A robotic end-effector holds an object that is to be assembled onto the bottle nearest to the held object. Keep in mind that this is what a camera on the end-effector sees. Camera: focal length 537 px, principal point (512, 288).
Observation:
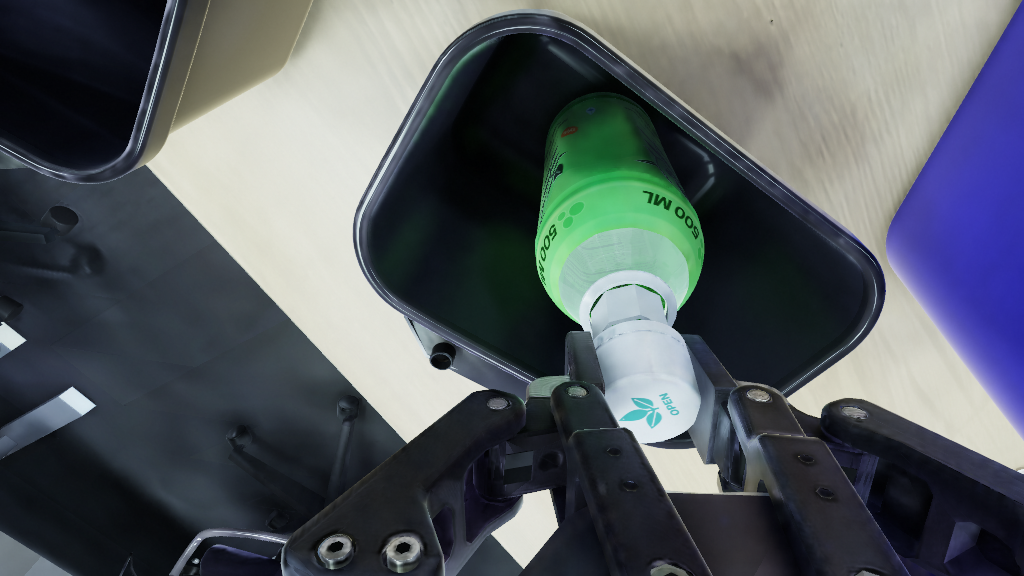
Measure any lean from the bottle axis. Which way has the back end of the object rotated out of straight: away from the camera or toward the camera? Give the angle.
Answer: Away from the camera, 7°

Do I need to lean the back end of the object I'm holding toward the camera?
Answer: Yes.

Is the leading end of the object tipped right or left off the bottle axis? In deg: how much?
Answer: left, 1 degree

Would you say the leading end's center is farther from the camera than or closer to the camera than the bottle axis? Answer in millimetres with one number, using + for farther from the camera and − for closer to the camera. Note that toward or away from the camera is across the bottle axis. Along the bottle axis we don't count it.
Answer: 0.0
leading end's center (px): (635, 356)
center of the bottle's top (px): (633, 348)
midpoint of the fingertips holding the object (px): (630, 360)
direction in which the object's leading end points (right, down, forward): [0.04, -0.62, 0.78]
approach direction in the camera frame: [0.09, -0.53, 0.84]
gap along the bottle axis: 3.9 mm
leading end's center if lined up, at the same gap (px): (634, 356)
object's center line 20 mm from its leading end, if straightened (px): (643, 403)
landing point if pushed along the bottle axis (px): (633, 347)
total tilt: 7 degrees
